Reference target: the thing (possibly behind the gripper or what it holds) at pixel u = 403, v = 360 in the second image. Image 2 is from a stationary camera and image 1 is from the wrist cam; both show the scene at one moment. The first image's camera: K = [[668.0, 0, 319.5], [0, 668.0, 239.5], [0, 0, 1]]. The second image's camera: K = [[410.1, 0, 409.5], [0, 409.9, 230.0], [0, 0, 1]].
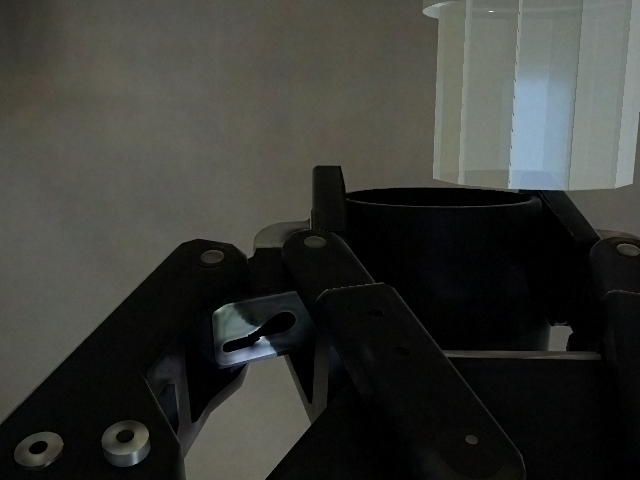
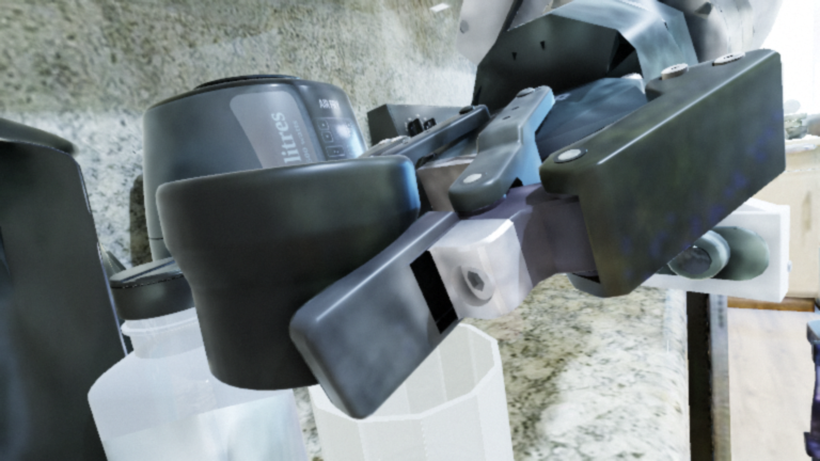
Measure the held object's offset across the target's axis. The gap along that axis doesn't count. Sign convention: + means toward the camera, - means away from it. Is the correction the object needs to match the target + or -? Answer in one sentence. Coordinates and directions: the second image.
The correction is +.

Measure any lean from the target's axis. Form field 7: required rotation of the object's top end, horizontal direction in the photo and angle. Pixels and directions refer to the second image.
Left, 2°

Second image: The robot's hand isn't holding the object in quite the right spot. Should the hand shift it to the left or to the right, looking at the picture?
It should shift it to the right.

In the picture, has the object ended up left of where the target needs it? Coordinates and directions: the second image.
Yes

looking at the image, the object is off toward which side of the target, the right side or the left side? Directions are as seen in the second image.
the left side
